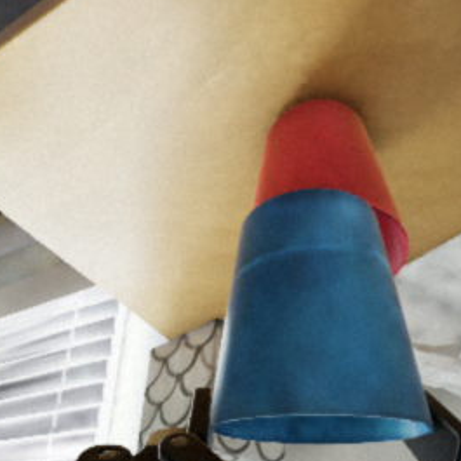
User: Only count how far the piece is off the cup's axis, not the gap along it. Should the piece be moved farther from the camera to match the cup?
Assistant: Yes
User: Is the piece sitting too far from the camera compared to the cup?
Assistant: No
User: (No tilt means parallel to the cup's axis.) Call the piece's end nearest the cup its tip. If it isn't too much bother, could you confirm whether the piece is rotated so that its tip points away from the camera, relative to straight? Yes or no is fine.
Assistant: No
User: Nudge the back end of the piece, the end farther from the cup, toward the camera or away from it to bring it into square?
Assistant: Toward the camera
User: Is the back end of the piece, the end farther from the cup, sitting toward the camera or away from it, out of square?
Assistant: Away from it
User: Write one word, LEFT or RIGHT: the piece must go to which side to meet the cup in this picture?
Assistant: RIGHT
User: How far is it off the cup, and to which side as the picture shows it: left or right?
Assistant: 6.3 mm to the left
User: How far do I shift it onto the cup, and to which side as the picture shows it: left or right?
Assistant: 6.3 mm to the right
